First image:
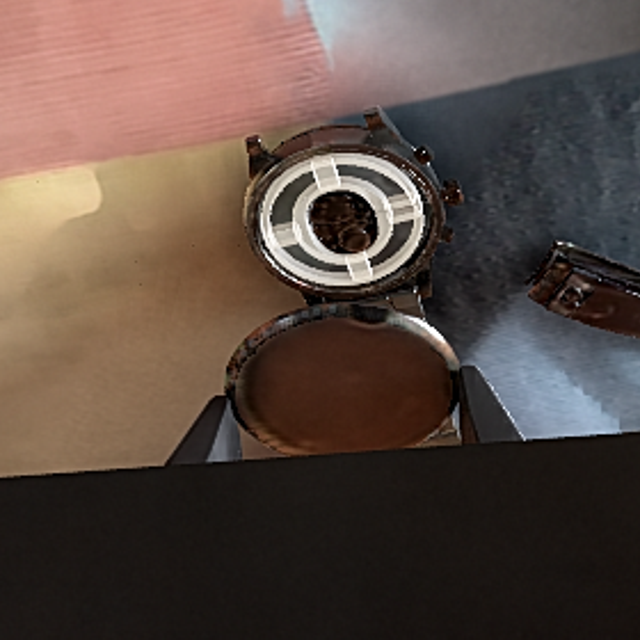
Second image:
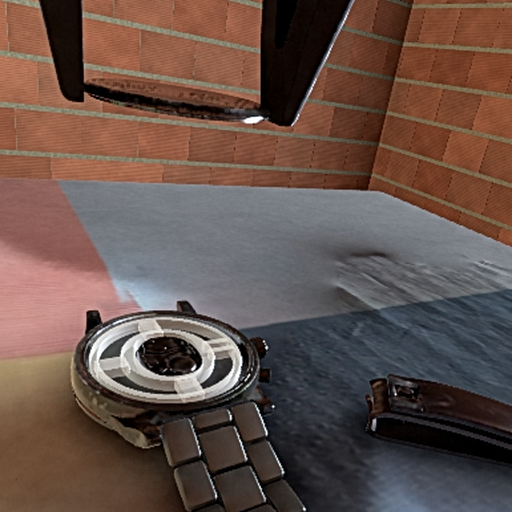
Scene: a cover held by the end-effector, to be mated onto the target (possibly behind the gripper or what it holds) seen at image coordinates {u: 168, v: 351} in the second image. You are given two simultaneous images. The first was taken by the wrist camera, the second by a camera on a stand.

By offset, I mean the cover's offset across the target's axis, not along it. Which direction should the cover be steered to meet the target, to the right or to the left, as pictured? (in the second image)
It should be steered to the right.

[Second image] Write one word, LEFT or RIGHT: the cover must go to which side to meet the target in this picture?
RIGHT

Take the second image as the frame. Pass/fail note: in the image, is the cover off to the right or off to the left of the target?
Off to the left

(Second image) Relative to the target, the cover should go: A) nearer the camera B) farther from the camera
A

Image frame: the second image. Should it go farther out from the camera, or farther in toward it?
Farther in toward the camera, 10.2 mm.
